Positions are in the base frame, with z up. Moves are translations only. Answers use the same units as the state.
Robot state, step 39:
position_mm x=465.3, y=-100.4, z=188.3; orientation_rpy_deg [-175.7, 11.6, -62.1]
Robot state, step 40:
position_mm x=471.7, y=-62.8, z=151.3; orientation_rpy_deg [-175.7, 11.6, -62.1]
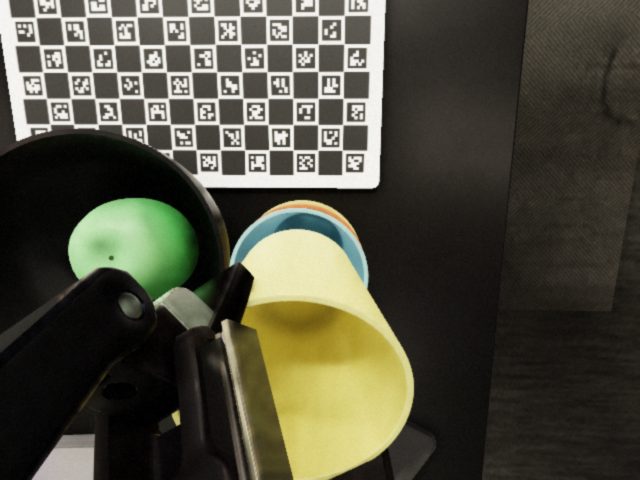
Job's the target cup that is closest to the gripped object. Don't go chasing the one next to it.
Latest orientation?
[-175.7, 11.6, -62.1]
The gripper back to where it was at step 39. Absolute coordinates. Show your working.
Now at x=471.7, y=-62.8, z=151.3
Move by x=-6.4, y=-37.6, z=37.0
x: 471.7 - 6.4 = 465.3
y: -62.8 - 37.6 = -100.4
z: 151.3 + 37.0 = 188.3
Final answer: x=465.3, y=-100.4, z=188.3
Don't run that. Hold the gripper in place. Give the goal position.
x=471.7, y=-62.8, z=151.3
